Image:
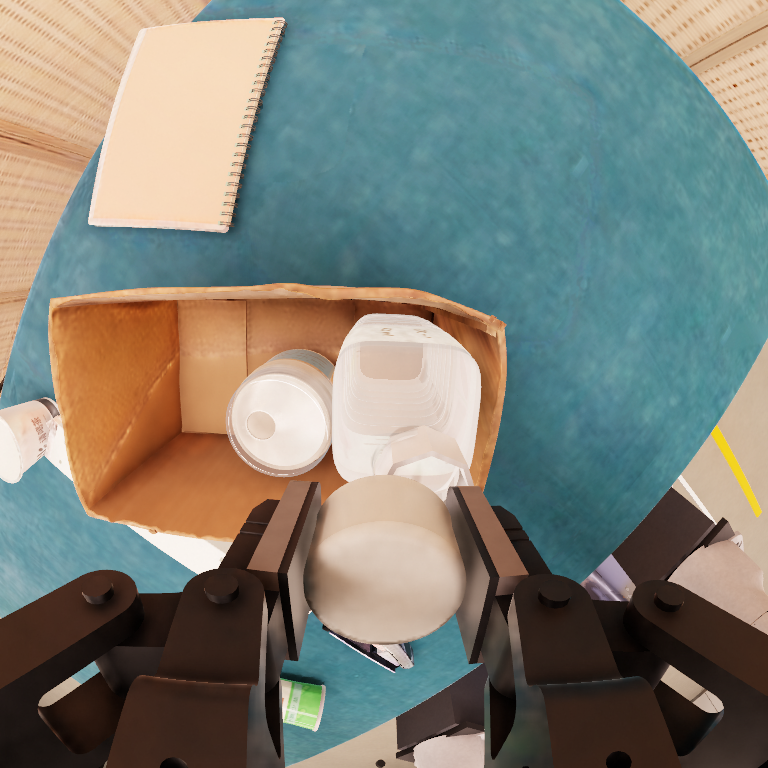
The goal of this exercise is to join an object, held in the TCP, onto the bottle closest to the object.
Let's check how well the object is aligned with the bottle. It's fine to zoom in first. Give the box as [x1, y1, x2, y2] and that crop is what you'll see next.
[230, 310, 590, 670]
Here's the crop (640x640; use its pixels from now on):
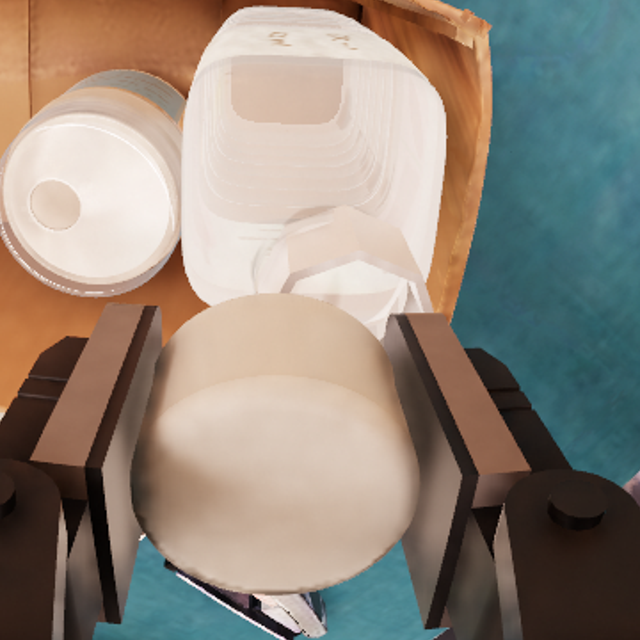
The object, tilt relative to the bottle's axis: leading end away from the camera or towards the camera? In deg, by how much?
3.1° away
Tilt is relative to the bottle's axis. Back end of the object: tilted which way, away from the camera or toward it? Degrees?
Toward the camera, 3.1°
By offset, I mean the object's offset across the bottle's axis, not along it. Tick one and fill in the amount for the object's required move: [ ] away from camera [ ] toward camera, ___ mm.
Toward camera, 1.9 mm
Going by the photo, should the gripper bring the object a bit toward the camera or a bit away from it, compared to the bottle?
A bit toward the camera, 1.9 mm.
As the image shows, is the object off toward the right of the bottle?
No
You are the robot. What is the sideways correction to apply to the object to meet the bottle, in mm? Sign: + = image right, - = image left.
+11.6 mm
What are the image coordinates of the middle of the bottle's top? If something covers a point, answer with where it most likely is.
(350, 334)
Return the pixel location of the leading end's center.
(273, 402)
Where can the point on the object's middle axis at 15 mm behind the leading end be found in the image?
(274, 473)
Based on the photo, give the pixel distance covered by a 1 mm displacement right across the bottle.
6.9
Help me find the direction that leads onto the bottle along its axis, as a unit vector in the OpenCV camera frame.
[-0.01, -0.25, 0.97]
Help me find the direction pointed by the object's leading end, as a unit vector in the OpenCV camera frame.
[-0.01, -0.20, 0.98]
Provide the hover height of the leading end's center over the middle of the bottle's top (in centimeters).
1.18
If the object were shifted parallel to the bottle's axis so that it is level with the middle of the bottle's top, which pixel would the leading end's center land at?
(272, 354)
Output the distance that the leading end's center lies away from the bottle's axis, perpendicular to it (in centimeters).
1.18
